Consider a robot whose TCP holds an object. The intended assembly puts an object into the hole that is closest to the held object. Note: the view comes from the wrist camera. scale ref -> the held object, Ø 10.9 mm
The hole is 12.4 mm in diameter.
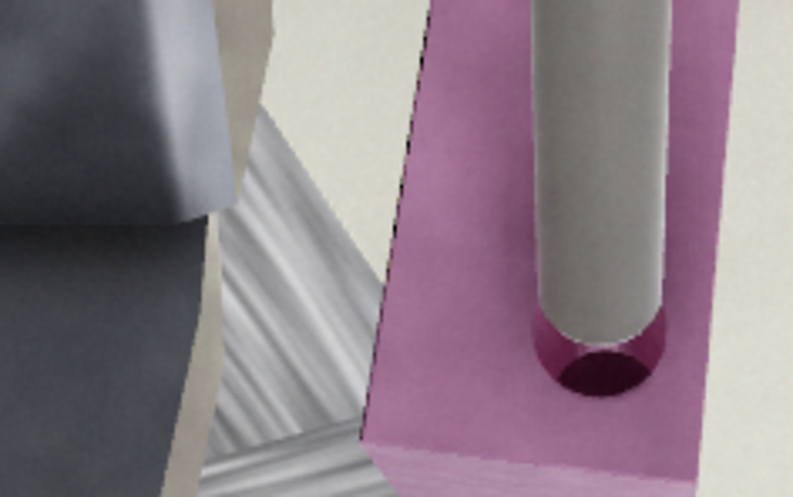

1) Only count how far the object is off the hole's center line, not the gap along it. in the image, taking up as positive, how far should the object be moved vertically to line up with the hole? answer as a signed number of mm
-0.6 mm
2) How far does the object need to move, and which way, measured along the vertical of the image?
0.6 mm toward the bottom
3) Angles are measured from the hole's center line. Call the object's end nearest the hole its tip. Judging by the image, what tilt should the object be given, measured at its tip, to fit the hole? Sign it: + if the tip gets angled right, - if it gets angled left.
2°
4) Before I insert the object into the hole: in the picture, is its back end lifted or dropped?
Lifted
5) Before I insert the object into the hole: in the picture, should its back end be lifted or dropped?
Dropped
